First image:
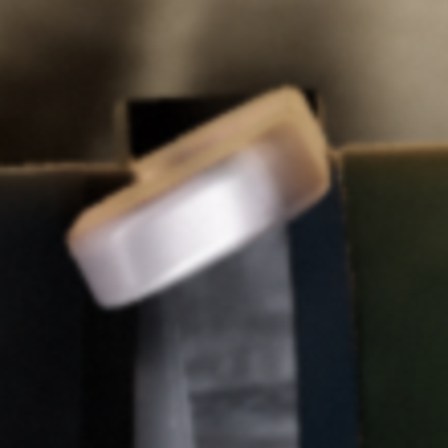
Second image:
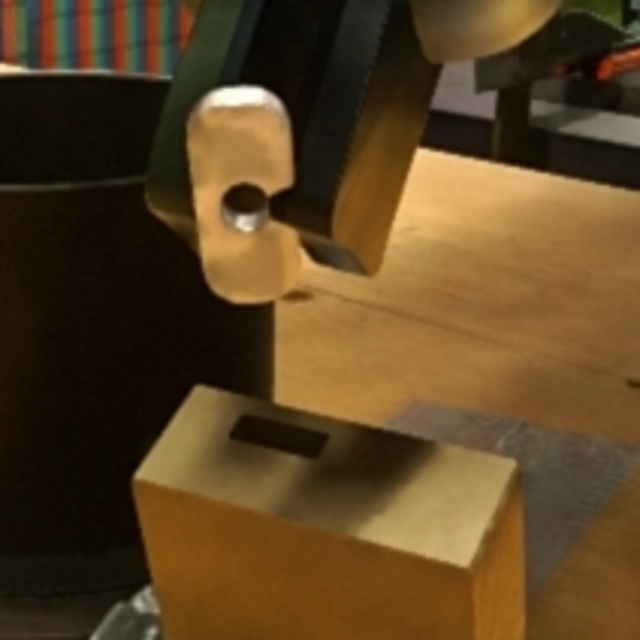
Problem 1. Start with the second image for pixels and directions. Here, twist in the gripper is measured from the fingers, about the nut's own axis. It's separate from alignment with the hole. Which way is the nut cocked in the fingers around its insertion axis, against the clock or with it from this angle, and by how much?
Against the clock, 25°

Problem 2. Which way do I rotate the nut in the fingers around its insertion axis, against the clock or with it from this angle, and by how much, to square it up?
With the clock, 25°

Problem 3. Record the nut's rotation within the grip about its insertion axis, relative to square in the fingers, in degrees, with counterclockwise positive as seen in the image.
+25°

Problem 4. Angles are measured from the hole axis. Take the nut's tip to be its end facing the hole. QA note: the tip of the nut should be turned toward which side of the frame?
Right

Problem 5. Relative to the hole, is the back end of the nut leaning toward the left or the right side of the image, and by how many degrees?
Toward the right side, 2 degrees

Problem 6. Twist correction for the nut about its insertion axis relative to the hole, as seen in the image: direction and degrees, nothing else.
clockwise 25°

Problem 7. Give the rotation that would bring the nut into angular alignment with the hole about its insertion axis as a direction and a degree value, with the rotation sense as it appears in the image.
clockwise 25 deg
